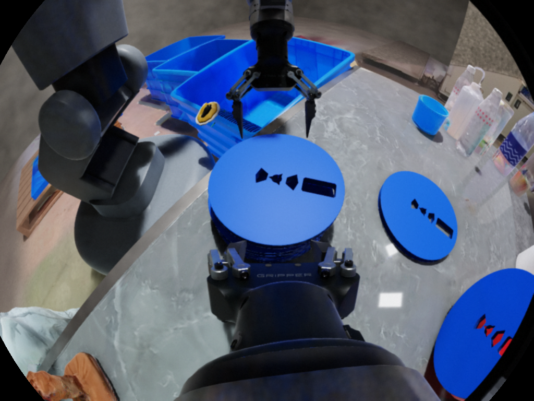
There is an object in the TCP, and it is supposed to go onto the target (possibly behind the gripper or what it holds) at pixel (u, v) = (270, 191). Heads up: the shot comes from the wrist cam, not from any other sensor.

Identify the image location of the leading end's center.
(276, 184)
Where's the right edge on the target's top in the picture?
(333, 191)
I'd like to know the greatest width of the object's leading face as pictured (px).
132 px
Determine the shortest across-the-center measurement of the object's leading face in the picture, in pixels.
109 px
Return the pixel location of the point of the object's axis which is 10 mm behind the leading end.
(276, 179)
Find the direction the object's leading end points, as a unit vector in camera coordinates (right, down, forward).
[0.03, 0.53, 0.85]
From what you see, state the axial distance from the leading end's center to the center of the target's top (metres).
0.0171 m
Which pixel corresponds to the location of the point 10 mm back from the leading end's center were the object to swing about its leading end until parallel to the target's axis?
(276, 179)
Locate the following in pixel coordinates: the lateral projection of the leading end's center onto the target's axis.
(270, 184)
